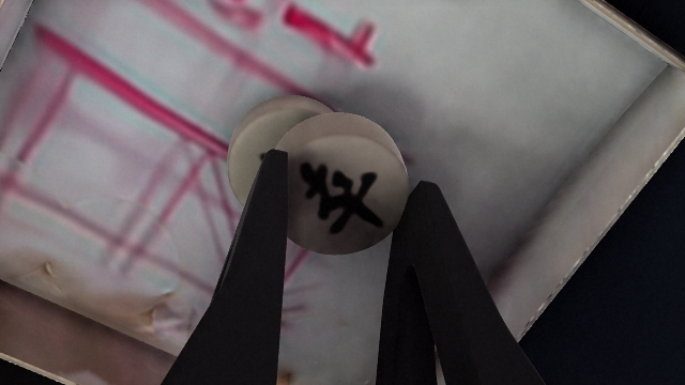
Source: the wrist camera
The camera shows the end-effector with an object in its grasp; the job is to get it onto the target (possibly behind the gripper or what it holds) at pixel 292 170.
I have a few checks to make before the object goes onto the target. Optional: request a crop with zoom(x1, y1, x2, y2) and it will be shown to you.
zoom(170, 0, 520, 350)
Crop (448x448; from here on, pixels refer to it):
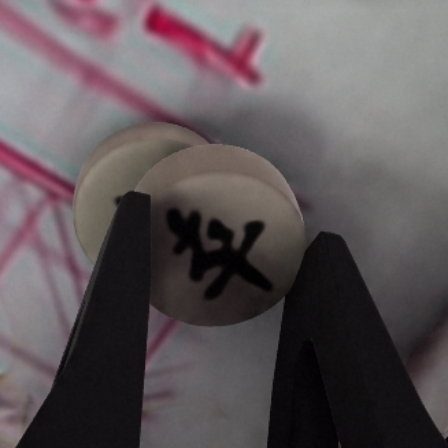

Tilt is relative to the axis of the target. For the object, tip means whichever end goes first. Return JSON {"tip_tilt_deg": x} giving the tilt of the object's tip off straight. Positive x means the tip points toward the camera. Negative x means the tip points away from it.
{"tip_tilt_deg": 7}

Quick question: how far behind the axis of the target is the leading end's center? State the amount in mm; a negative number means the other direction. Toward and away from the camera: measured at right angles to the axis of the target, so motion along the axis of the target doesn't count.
-0.8

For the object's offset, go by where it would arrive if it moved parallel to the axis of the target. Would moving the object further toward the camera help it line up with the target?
No

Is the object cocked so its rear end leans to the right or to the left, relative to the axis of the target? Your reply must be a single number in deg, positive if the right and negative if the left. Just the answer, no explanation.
0

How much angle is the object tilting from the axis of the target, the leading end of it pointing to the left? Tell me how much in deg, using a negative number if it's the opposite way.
0

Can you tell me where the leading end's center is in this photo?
(210, 220)

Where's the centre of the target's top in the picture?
(156, 218)

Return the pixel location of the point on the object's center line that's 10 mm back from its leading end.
(217, 253)

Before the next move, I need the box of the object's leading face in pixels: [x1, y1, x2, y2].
[124, 141, 294, 292]

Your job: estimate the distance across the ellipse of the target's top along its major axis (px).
165 px

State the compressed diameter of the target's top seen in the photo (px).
153 px

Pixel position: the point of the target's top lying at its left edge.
(73, 230)

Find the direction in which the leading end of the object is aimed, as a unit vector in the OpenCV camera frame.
[-0.11, -0.50, 0.86]

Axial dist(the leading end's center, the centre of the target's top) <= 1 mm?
No

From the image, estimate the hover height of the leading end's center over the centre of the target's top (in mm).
5.9 mm

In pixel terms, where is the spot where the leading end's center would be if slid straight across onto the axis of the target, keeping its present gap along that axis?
(157, 232)

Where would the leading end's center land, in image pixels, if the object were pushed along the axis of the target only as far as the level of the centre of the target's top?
(208, 206)

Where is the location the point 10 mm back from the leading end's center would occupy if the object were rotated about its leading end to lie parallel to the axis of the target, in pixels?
(216, 245)
